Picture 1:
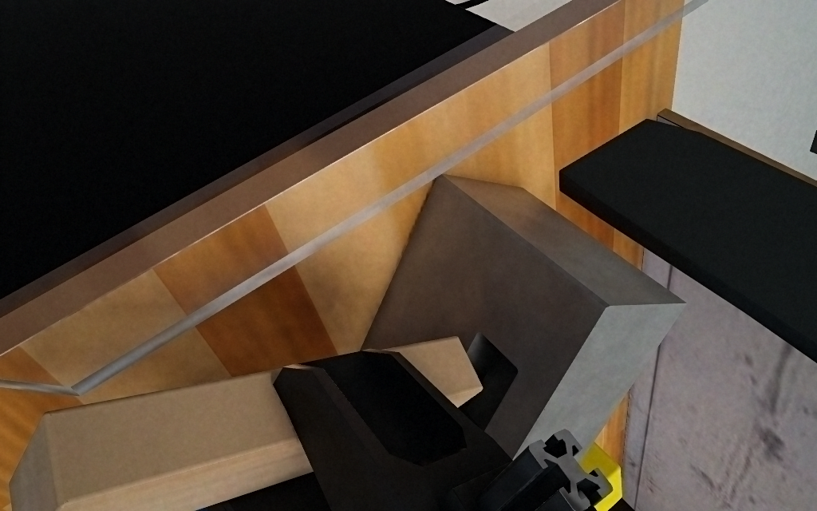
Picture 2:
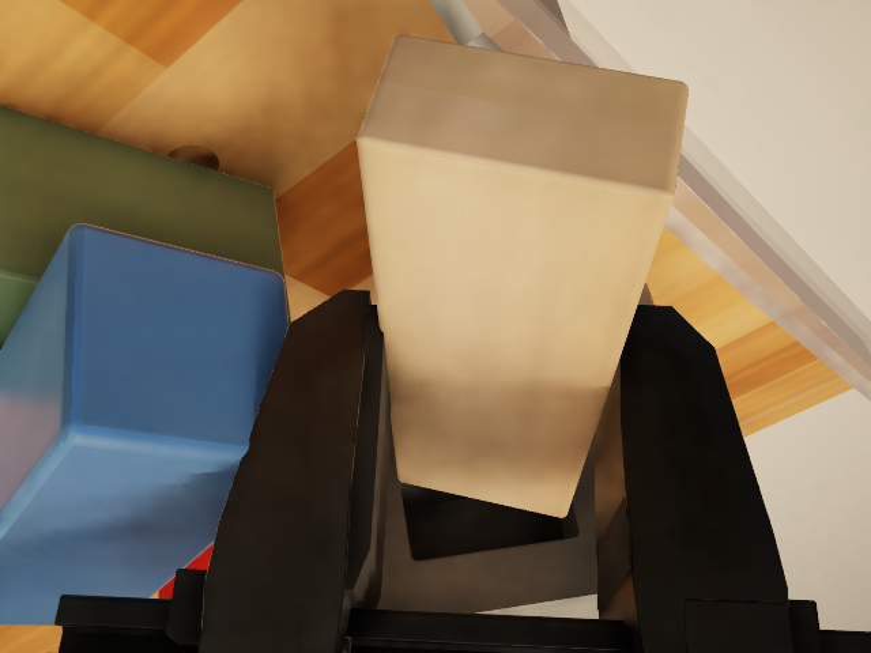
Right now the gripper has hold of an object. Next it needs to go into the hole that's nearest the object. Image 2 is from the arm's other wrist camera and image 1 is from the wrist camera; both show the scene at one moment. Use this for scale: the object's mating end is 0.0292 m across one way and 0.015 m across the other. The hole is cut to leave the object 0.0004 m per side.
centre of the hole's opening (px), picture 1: (472, 395)
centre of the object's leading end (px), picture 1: (436, 388)
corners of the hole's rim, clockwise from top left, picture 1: (478, 330), (519, 370), (467, 460), (432, 417)
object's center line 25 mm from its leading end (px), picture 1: (358, 404)
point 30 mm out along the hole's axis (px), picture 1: (383, 410)
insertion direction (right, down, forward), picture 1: [0.74, 0.04, 0.67]
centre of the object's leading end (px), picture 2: (489, 462)
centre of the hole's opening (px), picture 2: (488, 507)
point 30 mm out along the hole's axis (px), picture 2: (500, 430)
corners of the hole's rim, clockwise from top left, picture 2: (399, 478), (560, 456), (580, 536), (412, 562)
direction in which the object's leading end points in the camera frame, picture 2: [0.00, 0.52, 0.86]
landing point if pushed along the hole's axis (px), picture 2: (485, 486)
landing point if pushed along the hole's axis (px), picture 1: (463, 384)
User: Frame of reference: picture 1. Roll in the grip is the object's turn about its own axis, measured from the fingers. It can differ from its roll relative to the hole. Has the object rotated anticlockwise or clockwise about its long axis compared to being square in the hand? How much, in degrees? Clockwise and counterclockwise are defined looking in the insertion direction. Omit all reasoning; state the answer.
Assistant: 10.7° clockwise
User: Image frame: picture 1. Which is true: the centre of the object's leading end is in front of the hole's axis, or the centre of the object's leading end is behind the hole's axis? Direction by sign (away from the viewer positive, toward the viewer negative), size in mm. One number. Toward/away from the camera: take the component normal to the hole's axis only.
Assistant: 3
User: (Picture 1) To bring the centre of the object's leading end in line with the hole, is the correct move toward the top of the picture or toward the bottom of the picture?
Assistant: down
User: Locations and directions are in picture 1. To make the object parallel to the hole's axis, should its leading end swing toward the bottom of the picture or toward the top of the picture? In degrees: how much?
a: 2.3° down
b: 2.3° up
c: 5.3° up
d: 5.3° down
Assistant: a
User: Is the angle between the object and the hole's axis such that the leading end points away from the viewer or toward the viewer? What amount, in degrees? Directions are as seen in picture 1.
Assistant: 0.2° away
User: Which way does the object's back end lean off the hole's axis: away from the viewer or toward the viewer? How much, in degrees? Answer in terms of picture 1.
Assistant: 0.2° toward
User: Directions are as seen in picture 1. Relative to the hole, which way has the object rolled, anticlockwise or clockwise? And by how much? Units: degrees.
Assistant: 22.5° clockwise
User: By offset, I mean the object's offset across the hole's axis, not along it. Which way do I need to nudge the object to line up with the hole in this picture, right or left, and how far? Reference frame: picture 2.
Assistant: Right, 1 mm
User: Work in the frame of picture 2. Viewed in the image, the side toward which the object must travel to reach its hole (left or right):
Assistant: Right
